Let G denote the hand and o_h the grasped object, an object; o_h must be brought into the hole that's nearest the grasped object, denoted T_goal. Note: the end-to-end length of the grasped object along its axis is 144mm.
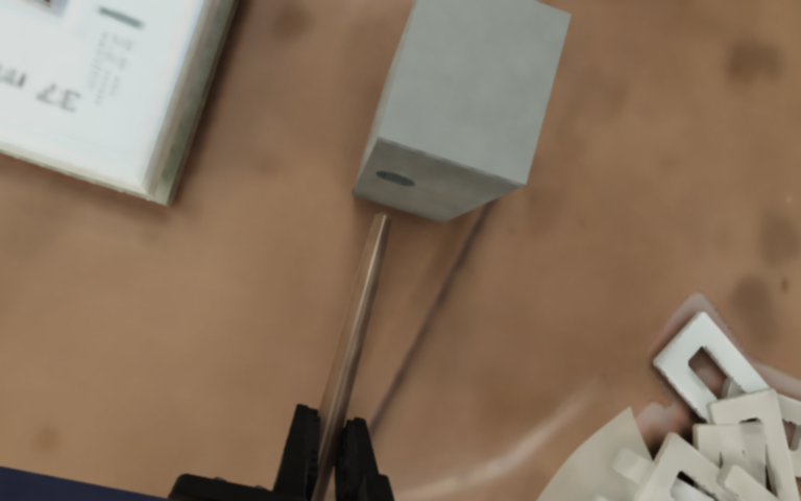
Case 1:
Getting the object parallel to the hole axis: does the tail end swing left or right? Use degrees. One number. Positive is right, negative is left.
-1
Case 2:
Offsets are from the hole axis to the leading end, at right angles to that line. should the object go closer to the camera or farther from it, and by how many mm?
closer to the camera, 4 mm
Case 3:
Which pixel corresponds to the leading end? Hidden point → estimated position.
x=385, y=212
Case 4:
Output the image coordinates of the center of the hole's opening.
x=396, y=179
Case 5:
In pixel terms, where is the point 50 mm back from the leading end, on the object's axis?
x=344, y=368
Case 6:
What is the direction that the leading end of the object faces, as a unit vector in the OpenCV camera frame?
[0.25, -0.96, 0.09]
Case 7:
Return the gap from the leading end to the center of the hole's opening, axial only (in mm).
10 mm
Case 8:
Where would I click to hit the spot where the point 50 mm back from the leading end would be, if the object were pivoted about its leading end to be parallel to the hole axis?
x=340, y=367
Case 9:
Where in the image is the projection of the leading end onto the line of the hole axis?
x=386, y=211
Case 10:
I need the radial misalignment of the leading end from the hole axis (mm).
4 mm
